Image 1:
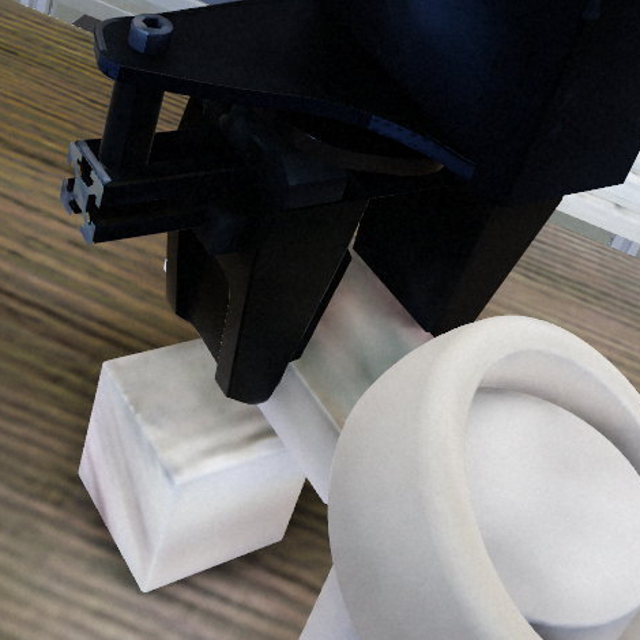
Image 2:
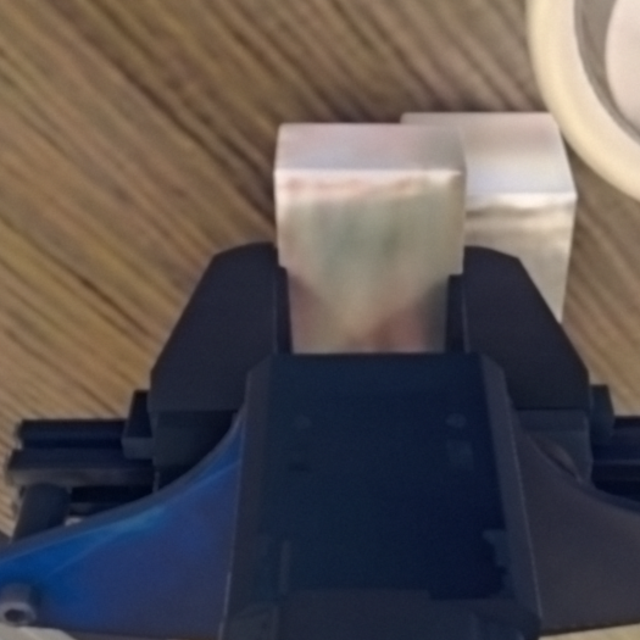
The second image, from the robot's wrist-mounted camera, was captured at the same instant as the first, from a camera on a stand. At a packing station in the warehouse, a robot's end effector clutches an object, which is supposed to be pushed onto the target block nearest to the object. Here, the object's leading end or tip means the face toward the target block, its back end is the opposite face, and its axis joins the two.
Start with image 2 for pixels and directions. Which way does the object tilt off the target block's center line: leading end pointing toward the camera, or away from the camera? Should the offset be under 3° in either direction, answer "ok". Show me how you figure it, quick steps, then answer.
Leading end at (370, 277)
10 mm back along its center line: (370, 311)
If it were straight, that would be at (370, 312)
The difference has a component of 0.2 px toward the camera
At about 4.81 px/mm, that's 0.2 / 4.81 = 0.0 mm
Its back end leans asin(0.0 / 10) = 0° that way
So: ok

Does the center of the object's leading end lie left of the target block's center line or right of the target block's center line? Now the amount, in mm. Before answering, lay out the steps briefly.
Leading end at (370, 277), target block at (486, 265)
Gap along the axis ≈ 0.2 mm
Pushed straight on, it lands at (370, 276)
Its miss has a component of 116.7 px left
Scale that way ≈ 5.8 px/mm
Offset = 116.7 / 5.8 = 20.1 mm
So: 20.1 mm left

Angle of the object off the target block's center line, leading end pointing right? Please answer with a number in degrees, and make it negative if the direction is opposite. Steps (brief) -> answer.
Leading end at (370, 277)
10 mm back along its center line: (370, 311)
If it were straight, that would be at (370, 312)
The difference has a component of 0.2 px left
At about 6.0 px/mm, that's 0.2 / 6.0 = 0.0 mm
Its back end leans asin(0.0 / 10) = 0° that way
So: 0

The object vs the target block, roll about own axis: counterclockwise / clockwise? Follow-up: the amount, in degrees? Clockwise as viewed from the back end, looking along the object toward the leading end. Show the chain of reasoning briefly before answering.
Across its leading end, its midline runs from (286, 277) to (453, 277)
Matched to the target block, that would run from (286, 277) to (453, 277)
So it's rolled about 0°
So: 0°

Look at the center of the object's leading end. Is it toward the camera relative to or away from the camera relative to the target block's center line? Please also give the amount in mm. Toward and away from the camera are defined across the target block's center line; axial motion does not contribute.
0.5 mm away
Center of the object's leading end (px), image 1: (305, 360)
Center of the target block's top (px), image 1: (214, 396)
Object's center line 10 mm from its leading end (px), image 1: (320, 320)
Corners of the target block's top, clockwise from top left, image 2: (404, 193), (578, 193), (561, 330), (402, 331)
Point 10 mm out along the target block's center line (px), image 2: (491, 299)
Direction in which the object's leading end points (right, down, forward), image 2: [-0.03, -0.63, 0.78]
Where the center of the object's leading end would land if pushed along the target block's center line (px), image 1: (305, 361)

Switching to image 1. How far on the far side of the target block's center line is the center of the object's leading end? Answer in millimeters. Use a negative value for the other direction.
+15.2

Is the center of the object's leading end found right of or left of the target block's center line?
Right

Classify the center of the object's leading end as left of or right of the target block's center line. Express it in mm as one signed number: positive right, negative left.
+13.1
